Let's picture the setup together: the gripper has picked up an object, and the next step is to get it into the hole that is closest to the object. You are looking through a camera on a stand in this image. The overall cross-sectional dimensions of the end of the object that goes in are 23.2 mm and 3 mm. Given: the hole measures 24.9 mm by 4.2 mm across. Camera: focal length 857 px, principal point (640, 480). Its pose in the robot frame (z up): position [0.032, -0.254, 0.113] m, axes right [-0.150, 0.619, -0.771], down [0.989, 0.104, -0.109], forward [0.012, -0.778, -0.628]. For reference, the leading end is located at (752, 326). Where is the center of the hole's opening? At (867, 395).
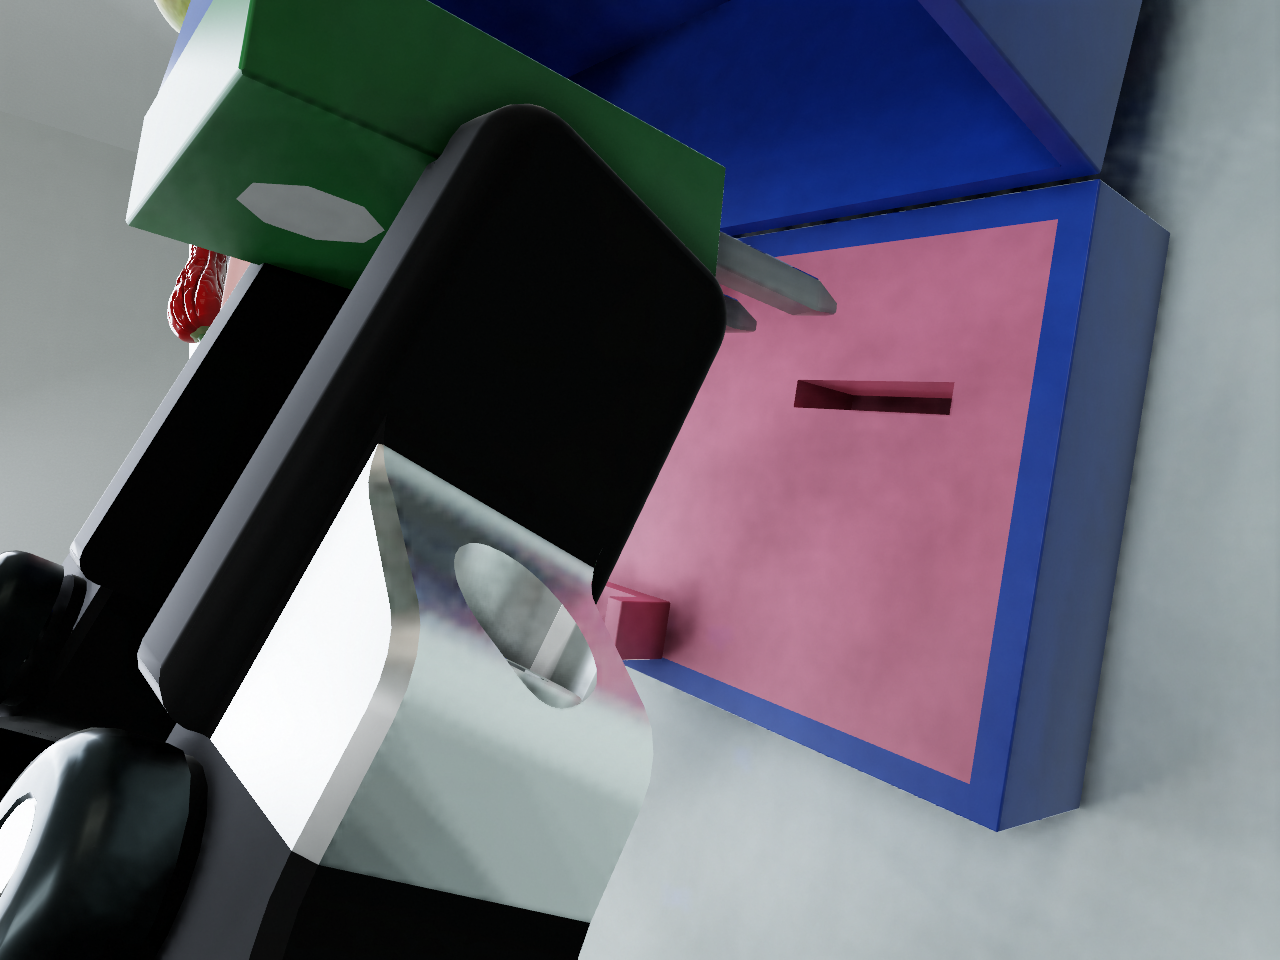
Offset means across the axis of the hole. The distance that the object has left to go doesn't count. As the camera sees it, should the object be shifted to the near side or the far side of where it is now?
the far side

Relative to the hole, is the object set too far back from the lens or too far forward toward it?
Too far forward toward the lens, 6.3 mm.

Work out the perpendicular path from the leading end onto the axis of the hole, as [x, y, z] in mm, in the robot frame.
[2.3, -7.0, 0.0]

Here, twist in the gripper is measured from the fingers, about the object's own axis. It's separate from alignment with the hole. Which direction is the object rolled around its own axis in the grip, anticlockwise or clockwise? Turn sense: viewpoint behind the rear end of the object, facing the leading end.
Anticlockwise

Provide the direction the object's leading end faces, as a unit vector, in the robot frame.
[0.05, -0.01, -1.00]

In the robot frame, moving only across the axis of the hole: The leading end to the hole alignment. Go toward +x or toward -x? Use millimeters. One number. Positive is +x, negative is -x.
2.3

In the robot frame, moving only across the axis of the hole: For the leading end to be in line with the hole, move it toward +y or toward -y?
-y

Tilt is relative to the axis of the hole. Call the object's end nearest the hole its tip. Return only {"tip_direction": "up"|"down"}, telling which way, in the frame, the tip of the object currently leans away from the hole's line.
{"tip_direction": "down"}

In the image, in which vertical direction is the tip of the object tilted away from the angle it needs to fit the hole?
Down

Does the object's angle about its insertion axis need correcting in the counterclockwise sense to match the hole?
No.

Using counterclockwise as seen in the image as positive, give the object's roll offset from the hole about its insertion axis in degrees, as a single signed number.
8

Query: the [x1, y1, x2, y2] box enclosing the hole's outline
[795, 379, 953, 414]

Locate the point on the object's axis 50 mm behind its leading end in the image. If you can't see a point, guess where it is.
(247, 124)

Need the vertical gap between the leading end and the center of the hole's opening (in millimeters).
29.8 mm

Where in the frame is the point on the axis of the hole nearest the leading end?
(703, 349)

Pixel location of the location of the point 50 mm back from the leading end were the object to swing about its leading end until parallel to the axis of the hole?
(238, 161)

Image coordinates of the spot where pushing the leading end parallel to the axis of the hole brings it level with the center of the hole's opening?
(916, 379)
